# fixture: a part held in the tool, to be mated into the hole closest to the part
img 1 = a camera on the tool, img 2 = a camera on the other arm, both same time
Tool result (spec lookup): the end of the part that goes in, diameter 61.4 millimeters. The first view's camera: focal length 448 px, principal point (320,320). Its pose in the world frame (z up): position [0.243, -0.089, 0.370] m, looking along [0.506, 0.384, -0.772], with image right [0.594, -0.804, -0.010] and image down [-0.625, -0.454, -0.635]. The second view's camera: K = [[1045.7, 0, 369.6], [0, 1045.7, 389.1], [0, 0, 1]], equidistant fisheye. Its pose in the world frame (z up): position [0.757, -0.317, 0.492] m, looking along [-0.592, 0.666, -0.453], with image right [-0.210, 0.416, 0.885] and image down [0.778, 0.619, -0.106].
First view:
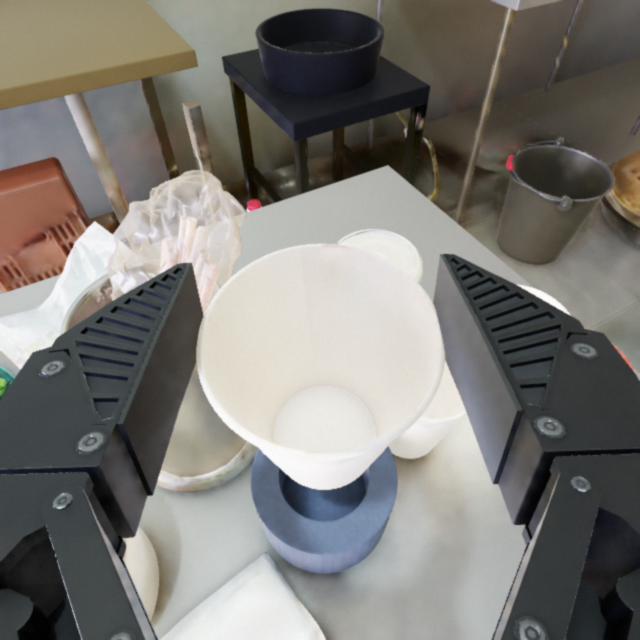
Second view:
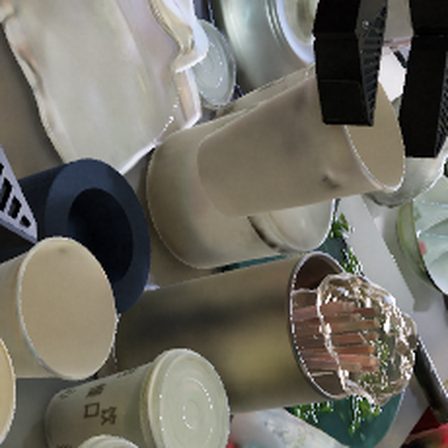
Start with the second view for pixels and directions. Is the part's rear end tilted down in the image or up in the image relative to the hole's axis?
Up

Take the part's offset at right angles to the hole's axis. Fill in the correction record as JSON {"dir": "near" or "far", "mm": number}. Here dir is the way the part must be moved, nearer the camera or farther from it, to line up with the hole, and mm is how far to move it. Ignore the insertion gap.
{"dir": "near", "mm": 5.4}

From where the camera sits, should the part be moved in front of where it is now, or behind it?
in front

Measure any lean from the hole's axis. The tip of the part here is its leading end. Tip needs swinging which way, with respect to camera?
Away from the camera.
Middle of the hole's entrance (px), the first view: (324,473)
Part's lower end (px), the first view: (324,436)
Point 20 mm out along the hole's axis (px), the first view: (323,462)
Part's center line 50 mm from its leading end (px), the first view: (322,396)
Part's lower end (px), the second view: (223,176)
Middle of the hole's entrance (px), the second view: (101,236)
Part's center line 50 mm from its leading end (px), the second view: (295,149)
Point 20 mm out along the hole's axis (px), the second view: (125,230)
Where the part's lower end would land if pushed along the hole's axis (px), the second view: (100,210)
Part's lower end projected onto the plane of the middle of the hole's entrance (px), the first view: (324,498)
